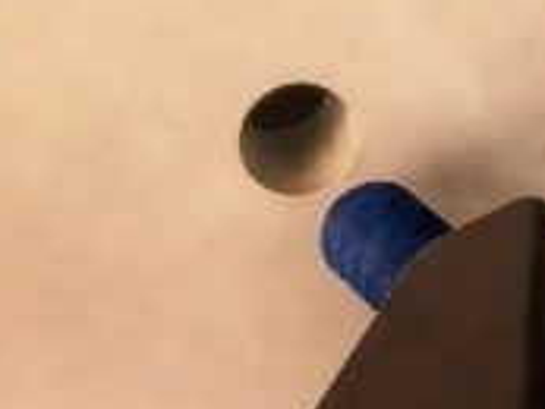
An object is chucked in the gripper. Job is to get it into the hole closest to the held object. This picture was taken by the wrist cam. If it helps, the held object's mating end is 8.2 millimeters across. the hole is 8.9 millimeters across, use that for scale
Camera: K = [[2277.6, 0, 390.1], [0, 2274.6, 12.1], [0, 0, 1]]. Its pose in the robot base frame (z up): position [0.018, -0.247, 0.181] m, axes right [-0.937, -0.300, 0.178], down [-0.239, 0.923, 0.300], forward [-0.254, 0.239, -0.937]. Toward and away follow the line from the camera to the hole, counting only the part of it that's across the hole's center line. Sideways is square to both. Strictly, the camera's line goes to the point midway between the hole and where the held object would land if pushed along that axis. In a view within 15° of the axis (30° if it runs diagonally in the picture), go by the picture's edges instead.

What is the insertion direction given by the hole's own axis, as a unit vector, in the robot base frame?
[0.00, 0.00, -1.00]
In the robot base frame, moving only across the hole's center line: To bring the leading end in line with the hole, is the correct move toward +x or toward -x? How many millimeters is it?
+x, 5.6 mm
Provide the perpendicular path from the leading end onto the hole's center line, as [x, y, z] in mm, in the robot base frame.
[5.6, -3.5, 0.0]
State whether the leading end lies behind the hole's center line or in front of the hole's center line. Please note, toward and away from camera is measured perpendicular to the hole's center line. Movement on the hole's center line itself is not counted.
behind
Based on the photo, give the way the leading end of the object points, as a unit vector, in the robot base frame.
[0.23, 0.07, -0.97]
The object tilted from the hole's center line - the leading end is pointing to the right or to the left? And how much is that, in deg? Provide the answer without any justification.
left, 13°
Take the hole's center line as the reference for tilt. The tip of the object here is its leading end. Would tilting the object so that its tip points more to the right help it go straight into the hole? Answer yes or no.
yes
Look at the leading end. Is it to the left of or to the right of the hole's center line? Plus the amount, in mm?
right, 2.2 mm
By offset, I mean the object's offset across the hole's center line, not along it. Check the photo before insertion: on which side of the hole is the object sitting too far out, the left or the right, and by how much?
The right, 2.2 mm
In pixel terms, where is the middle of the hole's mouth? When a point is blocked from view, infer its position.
[299, 140]
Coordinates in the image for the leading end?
[368, 229]
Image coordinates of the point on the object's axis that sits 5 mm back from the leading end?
[395, 253]
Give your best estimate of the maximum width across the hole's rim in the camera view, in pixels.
119 px
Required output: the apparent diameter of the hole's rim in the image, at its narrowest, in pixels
109 px
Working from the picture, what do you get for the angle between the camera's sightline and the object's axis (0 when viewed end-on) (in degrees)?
32°
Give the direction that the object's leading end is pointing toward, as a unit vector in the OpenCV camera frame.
[-0.41, -0.28, 0.87]
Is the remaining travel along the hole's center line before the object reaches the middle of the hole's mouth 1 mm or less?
no
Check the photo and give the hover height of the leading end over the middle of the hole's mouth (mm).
6.2 mm
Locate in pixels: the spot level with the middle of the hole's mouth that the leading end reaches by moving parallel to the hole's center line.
[354, 197]
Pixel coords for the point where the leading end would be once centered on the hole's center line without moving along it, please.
[311, 169]
